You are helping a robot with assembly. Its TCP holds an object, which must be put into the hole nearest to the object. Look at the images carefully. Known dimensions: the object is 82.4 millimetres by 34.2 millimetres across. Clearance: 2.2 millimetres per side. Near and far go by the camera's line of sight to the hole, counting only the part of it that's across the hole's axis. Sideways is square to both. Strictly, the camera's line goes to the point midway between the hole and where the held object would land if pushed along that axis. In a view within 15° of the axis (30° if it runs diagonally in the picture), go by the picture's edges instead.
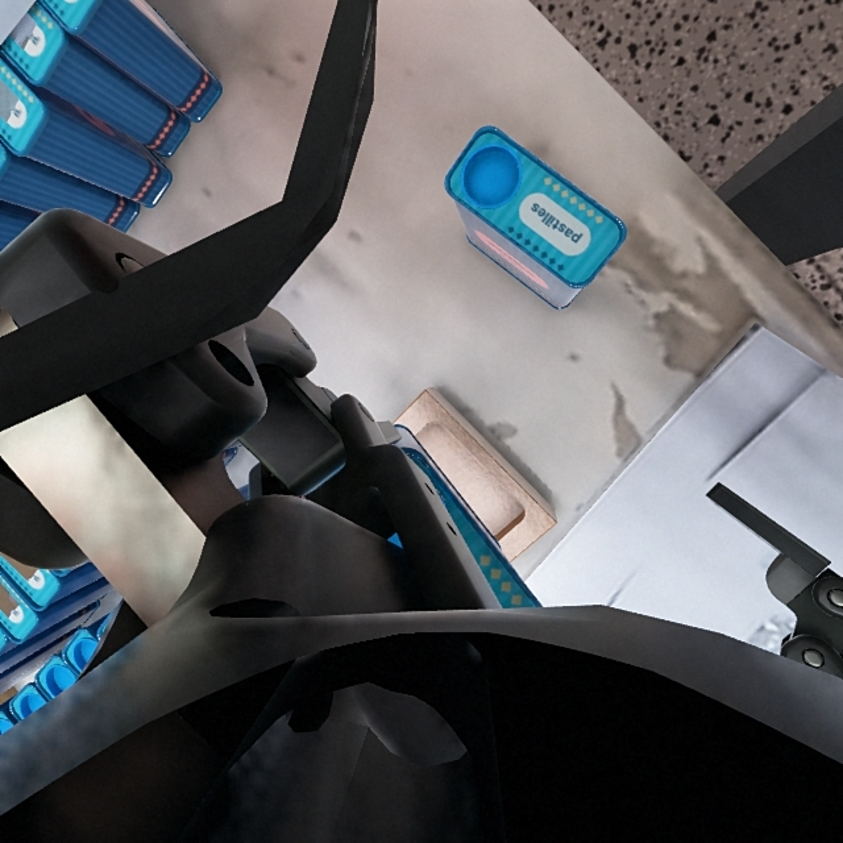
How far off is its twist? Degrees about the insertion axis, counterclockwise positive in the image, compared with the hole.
-7
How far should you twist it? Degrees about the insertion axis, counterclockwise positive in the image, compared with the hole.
+7
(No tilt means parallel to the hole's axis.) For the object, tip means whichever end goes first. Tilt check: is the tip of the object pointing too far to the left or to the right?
left
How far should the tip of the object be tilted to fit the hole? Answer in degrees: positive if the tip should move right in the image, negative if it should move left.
+12°
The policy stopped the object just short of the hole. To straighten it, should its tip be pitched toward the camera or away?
Its tip should be pitched toward the camera.
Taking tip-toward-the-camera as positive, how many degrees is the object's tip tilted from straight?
-11 degrees
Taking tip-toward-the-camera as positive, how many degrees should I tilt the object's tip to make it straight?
11 degrees
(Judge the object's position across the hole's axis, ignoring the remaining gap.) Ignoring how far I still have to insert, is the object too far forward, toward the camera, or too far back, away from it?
It's too far forward.
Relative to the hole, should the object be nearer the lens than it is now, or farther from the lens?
Farther
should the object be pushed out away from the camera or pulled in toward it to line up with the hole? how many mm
pushed out away from the camera, 7.1 mm
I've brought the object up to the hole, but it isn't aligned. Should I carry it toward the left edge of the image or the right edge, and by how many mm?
The right edge, 10.5 mm
